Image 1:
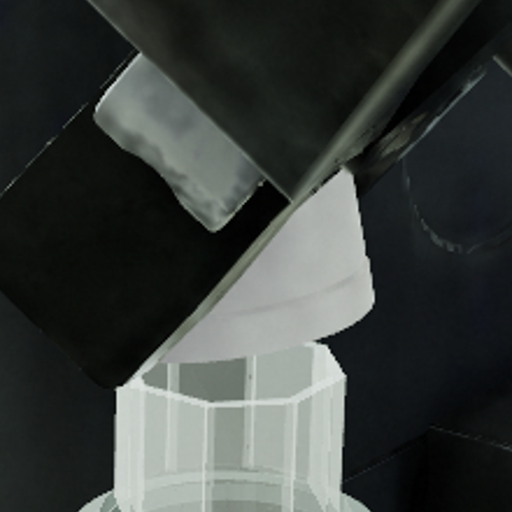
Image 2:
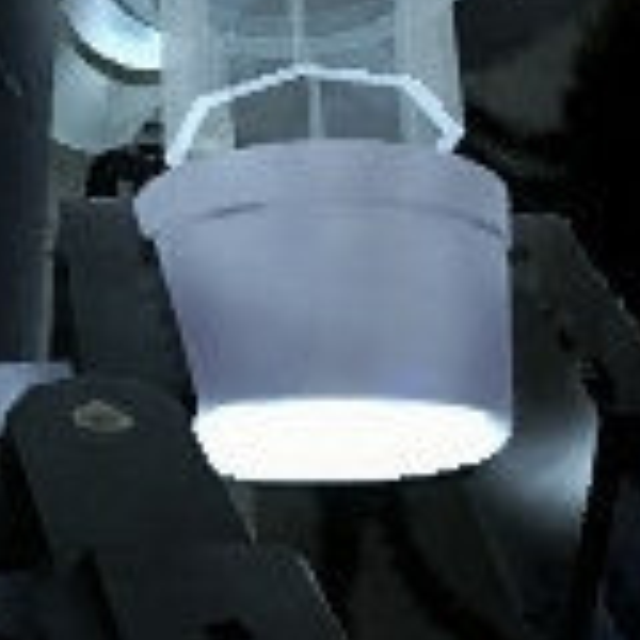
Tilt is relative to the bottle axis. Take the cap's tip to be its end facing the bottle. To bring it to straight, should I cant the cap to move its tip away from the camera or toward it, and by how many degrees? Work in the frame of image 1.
Tip away from the camera, 5°
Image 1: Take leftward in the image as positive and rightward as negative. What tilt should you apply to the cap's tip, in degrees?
10°
